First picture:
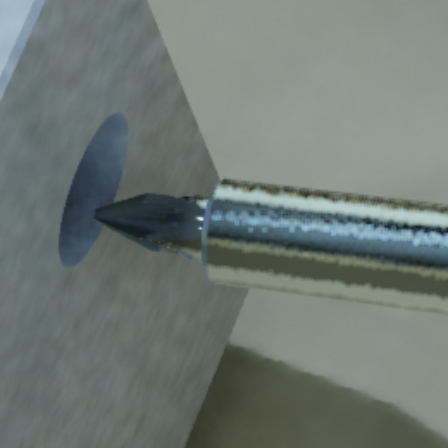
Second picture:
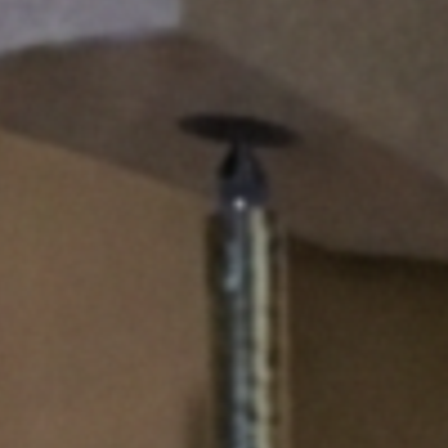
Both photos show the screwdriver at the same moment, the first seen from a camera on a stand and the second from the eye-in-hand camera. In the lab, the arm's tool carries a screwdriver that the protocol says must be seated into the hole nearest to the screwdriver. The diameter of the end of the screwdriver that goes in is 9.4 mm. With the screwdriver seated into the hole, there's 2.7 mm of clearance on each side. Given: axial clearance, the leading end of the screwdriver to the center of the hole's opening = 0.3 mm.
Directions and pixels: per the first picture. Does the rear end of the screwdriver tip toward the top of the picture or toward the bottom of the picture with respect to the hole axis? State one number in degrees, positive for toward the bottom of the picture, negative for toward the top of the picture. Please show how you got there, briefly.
Leading end at (95,215)
20 mm back along its center line: (315,242)
If it were straight, that would be at (305,290)
The difference has a component of 48.3 px toward the top of the picture
At about 11.4 px/mm, that's 48.3 / 11.4 = 4.2 mm
Its rear end leans asin(4.2 / 20) = 12° that way, so its leading end points toward the bottom of the picture
Final answer: -12

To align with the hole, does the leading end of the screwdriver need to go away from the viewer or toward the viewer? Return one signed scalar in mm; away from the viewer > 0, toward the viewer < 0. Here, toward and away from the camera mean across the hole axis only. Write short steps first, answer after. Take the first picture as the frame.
The first picture: leading end at (95,215), hole at (94,190)
The second picture: leading end at (240,139), hole at (239,131)
Let g be the gap along the axis, d the offset away from the first picture's camera, and s the offset downward in the first picture
s ≈ 2.1 mm
In the first picture it looks 0.9 mm out along the axis: 0.96 g + 0.28 d = 0.9
In the second picture it looks 0.2 mm across the axis (right is positive): 0.75 d - 0.66 s = 0.2
Solving: g = 0.3 mm, d = 2.1 mm
Final answer: -2.1

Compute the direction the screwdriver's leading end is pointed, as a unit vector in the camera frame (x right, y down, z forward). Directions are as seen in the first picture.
[-0.89, -0.08, 0.45]

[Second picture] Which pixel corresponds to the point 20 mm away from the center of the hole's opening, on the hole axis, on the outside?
(223,283)

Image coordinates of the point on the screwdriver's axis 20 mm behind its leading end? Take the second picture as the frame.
(245,285)

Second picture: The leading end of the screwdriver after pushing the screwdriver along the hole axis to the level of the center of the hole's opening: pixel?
(240,137)

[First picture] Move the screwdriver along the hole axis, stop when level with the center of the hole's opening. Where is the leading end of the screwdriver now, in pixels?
(92,213)
